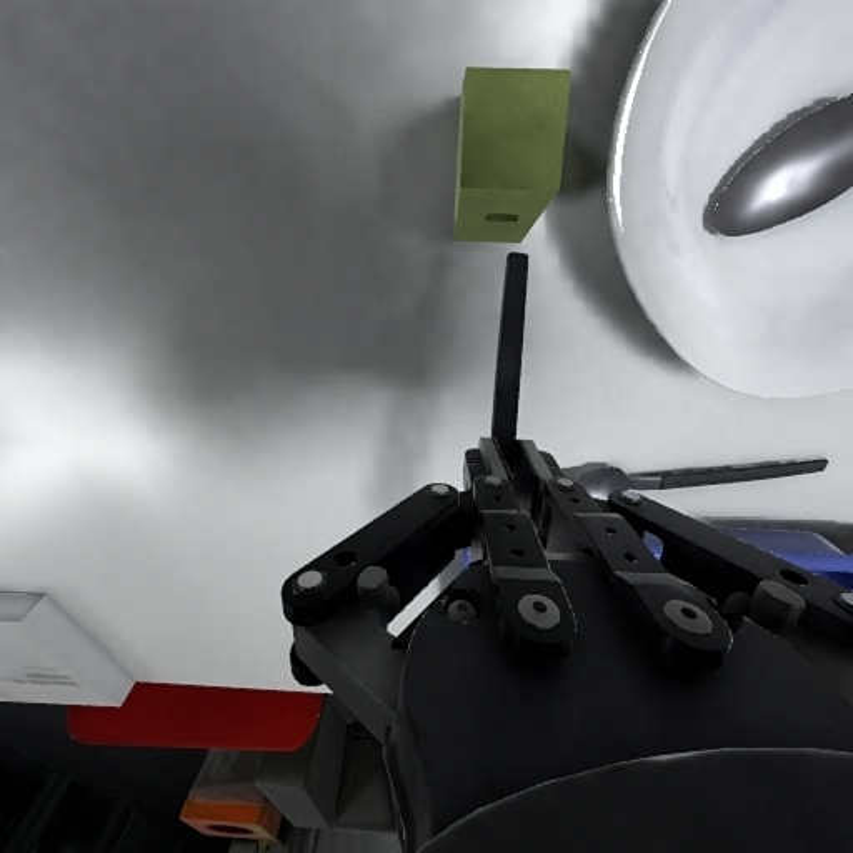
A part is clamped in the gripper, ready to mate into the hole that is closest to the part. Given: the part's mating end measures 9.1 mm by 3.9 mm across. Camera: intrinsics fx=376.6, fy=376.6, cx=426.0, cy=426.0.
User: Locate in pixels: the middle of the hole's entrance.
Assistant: [501, 217]
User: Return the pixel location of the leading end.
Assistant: [518, 252]
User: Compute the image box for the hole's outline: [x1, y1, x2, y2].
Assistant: [483, 213, 520, 221]
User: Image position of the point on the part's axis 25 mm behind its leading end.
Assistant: [512, 317]
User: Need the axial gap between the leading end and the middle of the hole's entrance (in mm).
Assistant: 11.8
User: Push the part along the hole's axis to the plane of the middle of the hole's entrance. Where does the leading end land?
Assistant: [520, 220]
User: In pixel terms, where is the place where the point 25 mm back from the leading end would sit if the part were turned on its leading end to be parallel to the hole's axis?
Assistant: [513, 317]
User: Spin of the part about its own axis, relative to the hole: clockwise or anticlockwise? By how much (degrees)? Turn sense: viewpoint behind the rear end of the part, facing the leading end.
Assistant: Can't tell exactly from this view: somewhere between 41° clockwise and 8° clockwise. I'd look again from closer, or from another side.
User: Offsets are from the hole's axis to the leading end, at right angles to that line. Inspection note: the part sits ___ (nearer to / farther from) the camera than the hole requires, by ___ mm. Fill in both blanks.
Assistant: Farther from, 3.5 mm
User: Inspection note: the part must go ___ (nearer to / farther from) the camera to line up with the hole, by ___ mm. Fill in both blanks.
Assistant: Nearer to, 3.5 mm
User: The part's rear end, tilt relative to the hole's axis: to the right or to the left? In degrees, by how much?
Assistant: 0°
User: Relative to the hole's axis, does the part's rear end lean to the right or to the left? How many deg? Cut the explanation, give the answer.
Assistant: 0°
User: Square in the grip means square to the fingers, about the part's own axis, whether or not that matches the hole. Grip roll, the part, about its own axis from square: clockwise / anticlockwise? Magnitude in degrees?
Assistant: Unclear from this view: somewhere between 26° clockwise and 8° anticlockwise. A closer look or another angle would help.
